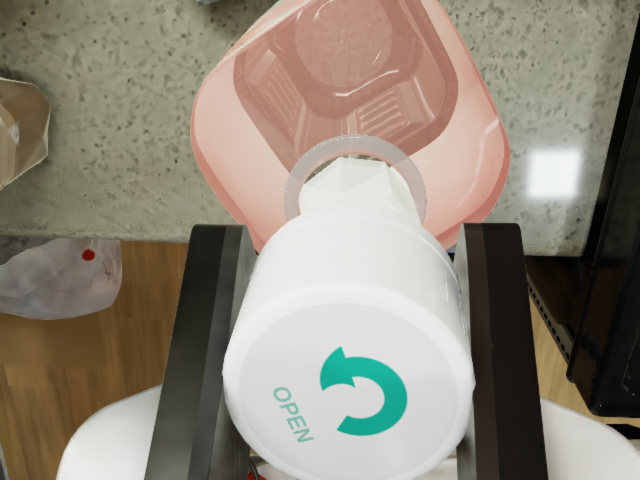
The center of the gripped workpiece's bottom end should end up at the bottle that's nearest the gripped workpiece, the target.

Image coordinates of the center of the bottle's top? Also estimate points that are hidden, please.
x=359, y=247

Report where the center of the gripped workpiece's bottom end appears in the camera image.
x=354, y=300

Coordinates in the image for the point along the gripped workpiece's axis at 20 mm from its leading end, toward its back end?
x=347, y=383

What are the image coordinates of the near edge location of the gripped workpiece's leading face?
x=348, y=201

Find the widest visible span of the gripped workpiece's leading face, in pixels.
211 px

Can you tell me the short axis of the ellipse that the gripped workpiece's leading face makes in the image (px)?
181 px

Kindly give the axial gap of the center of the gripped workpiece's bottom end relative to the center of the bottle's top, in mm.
32 mm

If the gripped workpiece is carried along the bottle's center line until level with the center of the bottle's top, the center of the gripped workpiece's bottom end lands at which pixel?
x=350, y=216

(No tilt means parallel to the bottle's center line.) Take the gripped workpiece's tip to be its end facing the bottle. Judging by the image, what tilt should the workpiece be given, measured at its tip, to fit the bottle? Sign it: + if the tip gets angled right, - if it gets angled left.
-4°

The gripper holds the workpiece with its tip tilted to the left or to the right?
The tip is tilted to the right.

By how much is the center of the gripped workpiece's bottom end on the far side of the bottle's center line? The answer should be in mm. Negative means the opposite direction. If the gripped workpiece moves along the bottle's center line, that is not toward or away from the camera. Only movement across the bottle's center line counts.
-7

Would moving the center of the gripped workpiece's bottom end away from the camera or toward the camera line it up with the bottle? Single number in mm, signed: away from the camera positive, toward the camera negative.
7
